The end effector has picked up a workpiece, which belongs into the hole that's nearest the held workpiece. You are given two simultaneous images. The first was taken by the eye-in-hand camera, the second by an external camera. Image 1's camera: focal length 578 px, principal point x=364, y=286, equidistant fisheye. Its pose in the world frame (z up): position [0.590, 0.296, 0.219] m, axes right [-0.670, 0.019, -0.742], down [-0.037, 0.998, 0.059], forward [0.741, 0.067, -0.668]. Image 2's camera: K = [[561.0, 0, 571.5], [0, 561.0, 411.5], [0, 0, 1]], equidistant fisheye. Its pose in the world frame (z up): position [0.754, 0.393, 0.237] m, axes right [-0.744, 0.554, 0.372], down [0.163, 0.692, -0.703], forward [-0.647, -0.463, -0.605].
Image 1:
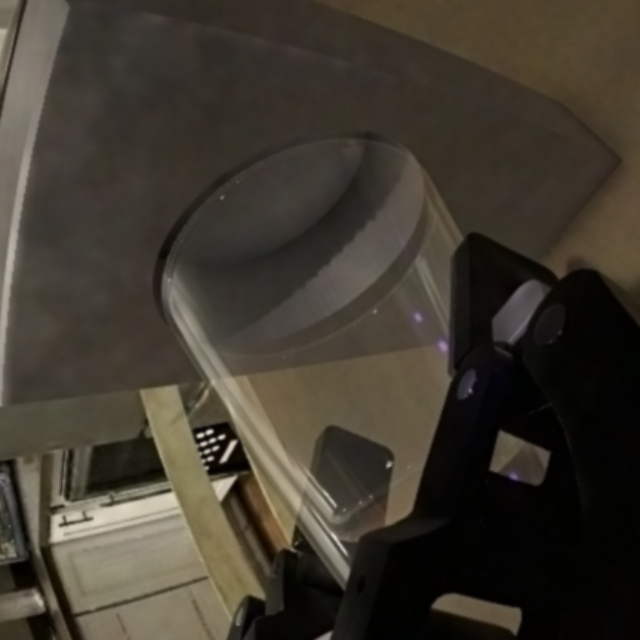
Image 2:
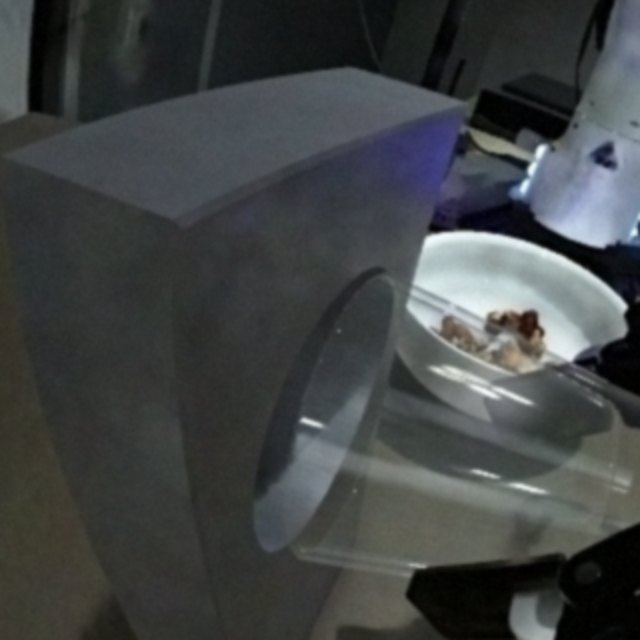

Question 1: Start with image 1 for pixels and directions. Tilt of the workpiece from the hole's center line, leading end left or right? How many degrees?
1° right
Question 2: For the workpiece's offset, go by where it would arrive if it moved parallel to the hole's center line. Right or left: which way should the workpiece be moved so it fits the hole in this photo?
left
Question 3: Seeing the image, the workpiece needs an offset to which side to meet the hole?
The left
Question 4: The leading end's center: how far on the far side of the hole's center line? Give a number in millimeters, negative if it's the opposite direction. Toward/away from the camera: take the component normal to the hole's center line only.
-1
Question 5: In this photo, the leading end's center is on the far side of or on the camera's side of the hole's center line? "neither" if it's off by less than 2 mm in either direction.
neither
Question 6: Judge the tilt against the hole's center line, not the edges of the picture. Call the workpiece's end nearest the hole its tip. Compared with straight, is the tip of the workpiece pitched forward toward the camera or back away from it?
The tip is pitched back away from the camera.
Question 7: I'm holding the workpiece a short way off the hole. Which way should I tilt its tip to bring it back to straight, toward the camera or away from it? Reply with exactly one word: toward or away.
toward
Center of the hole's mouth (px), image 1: x=297, y=253
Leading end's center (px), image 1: x=306, y=264
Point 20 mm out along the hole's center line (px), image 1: x=332, y=311
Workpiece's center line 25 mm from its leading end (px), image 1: x=349, y=338
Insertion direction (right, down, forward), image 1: [-0.49, -0.73, 0.47]
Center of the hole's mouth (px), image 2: x=329, y=411
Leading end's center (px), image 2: x=347, y=416
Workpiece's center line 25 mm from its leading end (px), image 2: x=438, y=445
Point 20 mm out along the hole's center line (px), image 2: x=399, y=441
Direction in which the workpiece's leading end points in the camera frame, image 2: [-0.95, -0.29, -0.12]
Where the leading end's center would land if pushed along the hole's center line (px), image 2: x=331, y=409
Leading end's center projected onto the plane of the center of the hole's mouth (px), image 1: x=298, y=250
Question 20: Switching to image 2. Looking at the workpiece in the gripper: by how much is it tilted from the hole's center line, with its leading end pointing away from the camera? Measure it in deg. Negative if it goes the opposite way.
1
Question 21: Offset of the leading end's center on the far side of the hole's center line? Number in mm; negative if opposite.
1
